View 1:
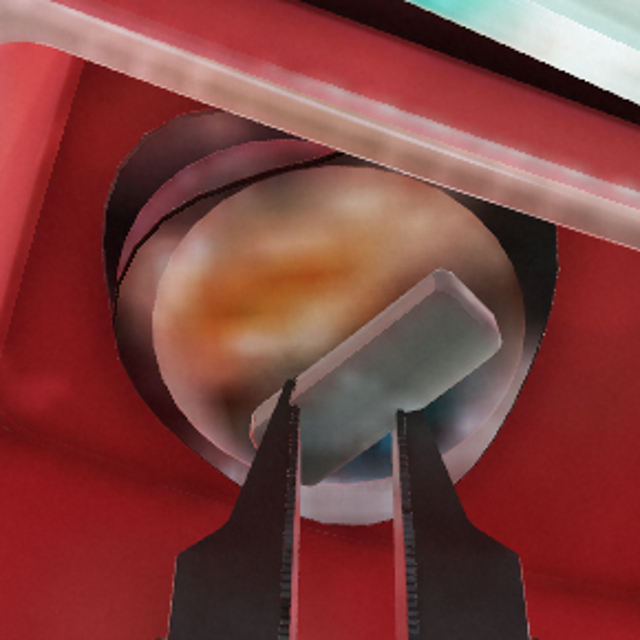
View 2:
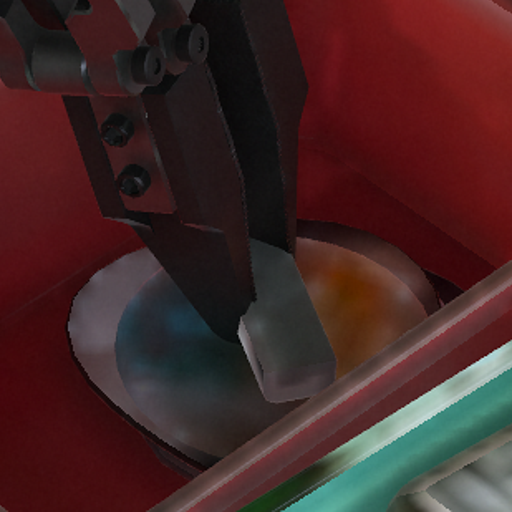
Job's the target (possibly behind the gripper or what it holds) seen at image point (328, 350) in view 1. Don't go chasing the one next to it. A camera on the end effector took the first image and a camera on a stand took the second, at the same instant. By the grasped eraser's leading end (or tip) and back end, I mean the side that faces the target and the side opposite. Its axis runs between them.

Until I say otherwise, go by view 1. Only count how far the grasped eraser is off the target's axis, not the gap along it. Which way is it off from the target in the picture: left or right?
Right
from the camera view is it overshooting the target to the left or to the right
to the right
